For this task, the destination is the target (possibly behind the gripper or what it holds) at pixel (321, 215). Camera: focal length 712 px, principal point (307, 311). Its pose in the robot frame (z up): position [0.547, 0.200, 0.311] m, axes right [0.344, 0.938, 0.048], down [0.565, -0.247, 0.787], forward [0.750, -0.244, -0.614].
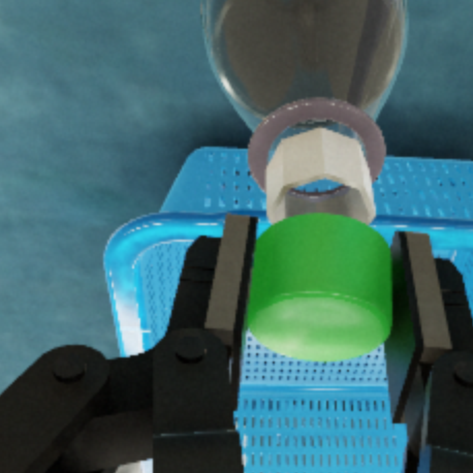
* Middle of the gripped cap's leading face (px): (322, 257)
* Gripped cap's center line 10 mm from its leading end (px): (320, 294)
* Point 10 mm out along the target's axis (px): (324, 246)
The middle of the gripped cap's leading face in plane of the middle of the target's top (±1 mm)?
No
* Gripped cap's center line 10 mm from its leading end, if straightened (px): (325, 291)
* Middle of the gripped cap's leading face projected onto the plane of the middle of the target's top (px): (319, 220)
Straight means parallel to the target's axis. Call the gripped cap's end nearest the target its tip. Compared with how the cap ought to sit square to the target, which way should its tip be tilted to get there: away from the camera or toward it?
Away from the camera
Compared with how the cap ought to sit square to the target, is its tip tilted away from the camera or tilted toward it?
Toward it
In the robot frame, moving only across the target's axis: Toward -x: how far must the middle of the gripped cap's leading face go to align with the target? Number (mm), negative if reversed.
1.5
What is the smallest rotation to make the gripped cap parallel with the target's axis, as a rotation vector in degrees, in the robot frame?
[-8, -4, 0]
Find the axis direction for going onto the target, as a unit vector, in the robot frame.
[0.00, 0.00, -1.00]
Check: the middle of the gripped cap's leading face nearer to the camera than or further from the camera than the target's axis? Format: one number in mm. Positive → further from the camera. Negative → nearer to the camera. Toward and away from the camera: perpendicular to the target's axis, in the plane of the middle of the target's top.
1.7
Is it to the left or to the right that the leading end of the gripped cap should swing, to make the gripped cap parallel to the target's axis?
Left
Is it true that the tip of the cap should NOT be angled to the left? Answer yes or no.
no
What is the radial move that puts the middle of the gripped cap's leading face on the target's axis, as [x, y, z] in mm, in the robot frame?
[-1.5, 1.1, 0.0]
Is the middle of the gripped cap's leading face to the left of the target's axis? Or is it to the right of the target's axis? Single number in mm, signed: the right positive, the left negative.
-0.6
